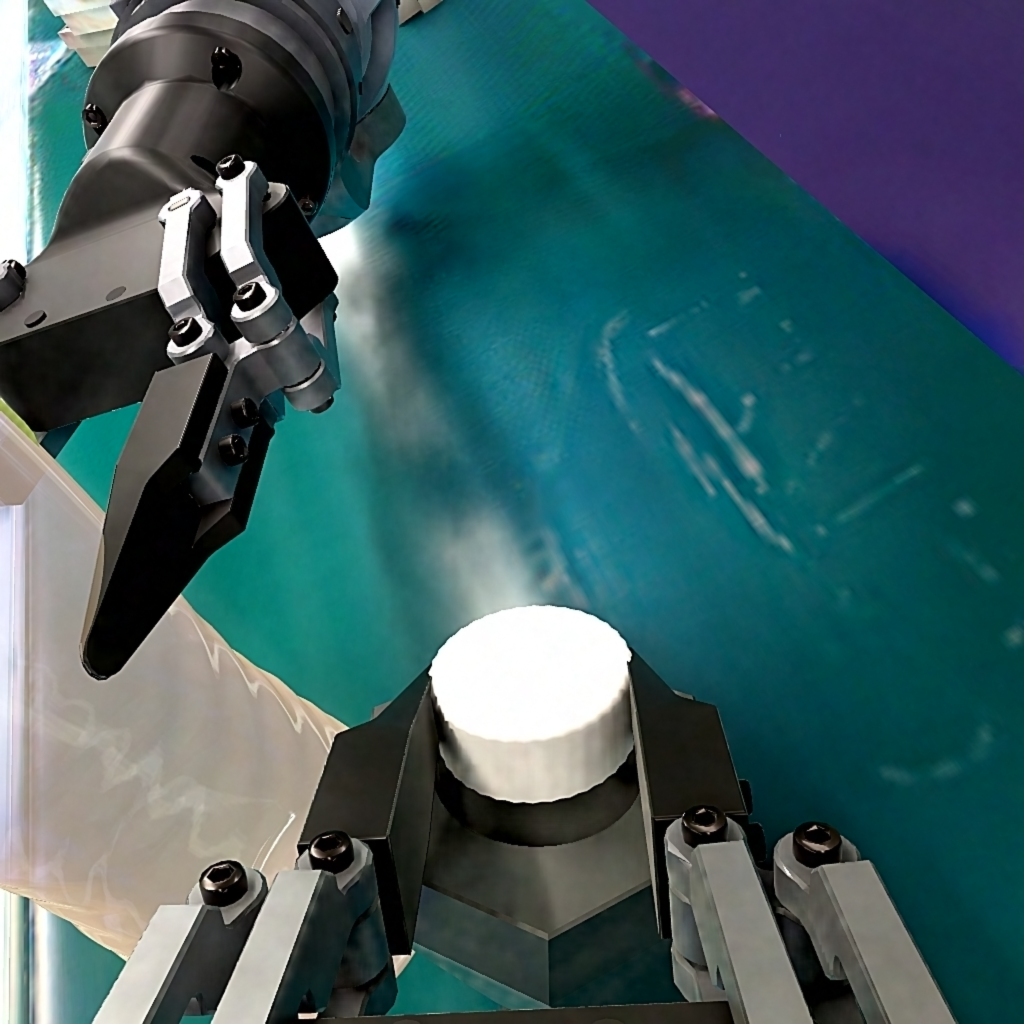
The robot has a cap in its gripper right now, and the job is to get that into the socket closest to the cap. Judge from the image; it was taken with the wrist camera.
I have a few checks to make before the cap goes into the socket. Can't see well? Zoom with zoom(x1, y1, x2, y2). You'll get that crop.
zoom(280, 580, 710, 1010)
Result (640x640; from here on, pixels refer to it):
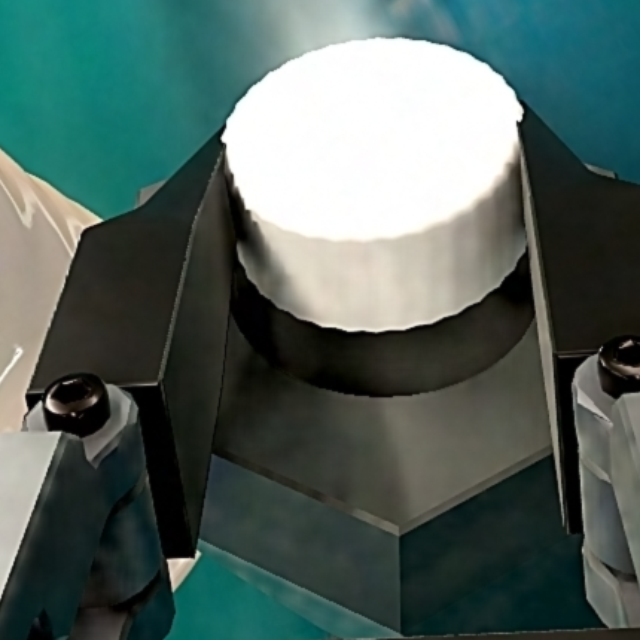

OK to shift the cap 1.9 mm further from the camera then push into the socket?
Not yet. That move goes the wrong way. Tilt the cap's rear end 5° to the right, pivoting on its leading end. Move the cap 1.9 mm nearer to the camera. Then slide it straight in.
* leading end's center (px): (383, 220)
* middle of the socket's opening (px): (383, 276)
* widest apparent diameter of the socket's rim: 313 px
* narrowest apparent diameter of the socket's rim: 221 px
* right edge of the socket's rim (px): (540, 274)
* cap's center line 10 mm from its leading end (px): (375, 158)
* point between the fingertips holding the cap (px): (376, 127)
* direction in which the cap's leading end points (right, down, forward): [0.11, 0.85, 0.51]
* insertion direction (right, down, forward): [0.03, 0.87, 0.49]
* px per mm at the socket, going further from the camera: 5.6
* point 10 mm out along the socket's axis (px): (382, 215)
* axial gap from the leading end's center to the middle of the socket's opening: 7.5 mm
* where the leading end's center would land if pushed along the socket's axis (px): (384, 265)
